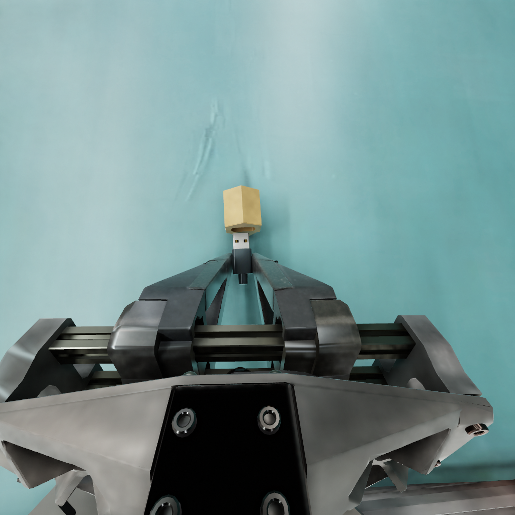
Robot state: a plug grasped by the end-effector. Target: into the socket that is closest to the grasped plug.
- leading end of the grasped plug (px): [240, 233]
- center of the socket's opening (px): [243, 229]
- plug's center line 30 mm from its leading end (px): [242, 274]
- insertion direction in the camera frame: [-0.07, -0.98, 0.17]
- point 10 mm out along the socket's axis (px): [244, 243]
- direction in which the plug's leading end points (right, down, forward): [-0.06, -0.98, 0.19]
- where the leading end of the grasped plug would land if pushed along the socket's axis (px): [240, 231]
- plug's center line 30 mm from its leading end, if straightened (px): [243, 274]
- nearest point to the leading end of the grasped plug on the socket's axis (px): [243, 231]
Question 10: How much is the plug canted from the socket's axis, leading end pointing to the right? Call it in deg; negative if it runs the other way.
0
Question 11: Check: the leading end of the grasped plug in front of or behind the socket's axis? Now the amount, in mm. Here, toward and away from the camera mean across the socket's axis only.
Can't tell exactly from this view: somewhere between 1.0 mm in front and 10.0 mm behind. I'd look again from closer, or from another side.
